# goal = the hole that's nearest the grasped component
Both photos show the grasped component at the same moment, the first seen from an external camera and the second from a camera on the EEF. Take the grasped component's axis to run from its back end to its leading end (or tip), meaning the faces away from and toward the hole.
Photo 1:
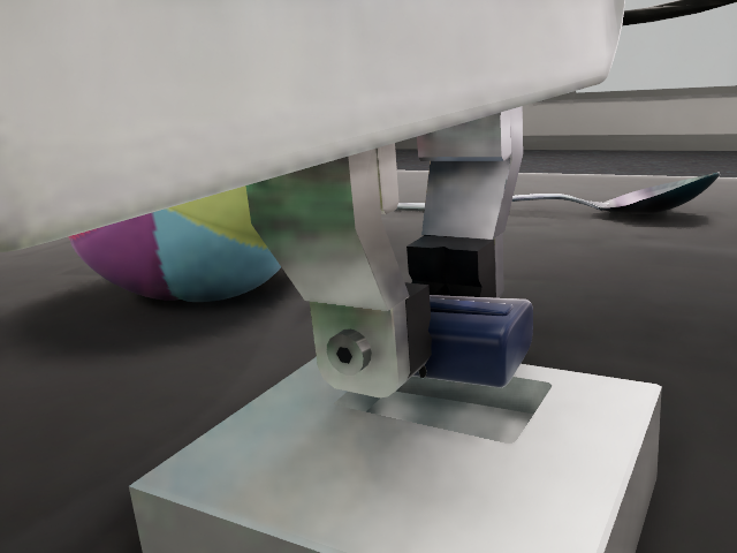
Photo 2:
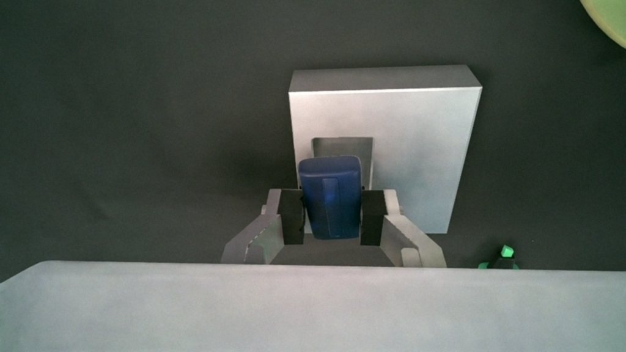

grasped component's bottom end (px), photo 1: x=433, y=359
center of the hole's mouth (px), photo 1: x=442, y=394
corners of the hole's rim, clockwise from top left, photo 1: x=329, y=405, x=389, y=356, x=554, y=383, x=513, y=444
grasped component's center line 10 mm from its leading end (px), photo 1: x=431, y=316
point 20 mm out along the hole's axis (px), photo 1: x=438, y=304
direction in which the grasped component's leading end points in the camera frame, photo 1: [0.07, 0.95, 0.29]
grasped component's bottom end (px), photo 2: x=332, y=190
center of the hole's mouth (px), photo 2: x=342, y=175
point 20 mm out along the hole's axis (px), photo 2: x=343, y=206
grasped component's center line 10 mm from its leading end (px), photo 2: x=332, y=205
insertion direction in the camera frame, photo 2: [0.05, -0.62, 0.79]
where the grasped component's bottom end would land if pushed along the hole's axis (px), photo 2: x=332, y=182
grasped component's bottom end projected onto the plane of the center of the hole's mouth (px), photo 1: x=434, y=382
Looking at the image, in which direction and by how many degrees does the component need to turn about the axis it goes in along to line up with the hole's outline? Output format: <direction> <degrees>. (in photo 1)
clockwise 4
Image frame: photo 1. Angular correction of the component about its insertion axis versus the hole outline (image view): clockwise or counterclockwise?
clockwise
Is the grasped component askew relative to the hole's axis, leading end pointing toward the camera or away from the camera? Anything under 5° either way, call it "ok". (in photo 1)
ok
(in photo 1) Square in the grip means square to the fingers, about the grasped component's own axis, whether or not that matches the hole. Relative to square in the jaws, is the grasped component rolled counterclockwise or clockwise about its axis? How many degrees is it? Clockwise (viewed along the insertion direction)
6° counterclockwise
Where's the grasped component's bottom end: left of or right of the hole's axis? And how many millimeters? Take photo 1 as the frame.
2 mm left
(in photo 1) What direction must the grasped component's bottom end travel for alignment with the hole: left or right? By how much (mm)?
2 mm right
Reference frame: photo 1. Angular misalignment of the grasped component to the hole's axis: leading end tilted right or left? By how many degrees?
0°
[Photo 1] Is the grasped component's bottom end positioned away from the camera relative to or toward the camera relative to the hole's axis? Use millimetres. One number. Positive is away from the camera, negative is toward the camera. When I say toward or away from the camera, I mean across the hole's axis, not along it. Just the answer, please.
6
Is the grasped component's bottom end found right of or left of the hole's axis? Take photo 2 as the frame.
left
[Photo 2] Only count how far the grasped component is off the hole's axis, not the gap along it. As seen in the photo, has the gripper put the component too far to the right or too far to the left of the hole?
It has put it too far to the left.
